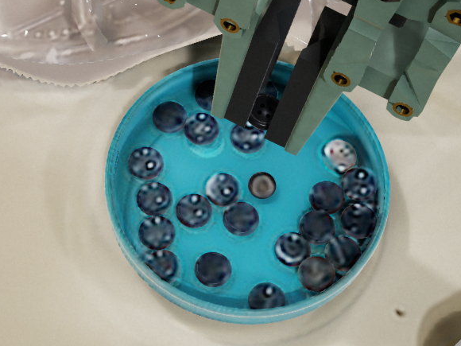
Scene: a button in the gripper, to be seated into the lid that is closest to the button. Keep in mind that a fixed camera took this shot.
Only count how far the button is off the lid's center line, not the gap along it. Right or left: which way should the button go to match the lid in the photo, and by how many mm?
Left, 1 mm
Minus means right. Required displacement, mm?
1 mm
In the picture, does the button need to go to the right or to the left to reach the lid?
It needs to go to the left.
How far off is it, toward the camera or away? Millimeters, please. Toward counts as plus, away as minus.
-7 mm
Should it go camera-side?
Yes.
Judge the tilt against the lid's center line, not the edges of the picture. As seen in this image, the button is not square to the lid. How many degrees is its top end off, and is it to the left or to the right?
7 degrees, to the right
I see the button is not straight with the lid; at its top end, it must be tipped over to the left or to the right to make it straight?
It must be tipped to the left.
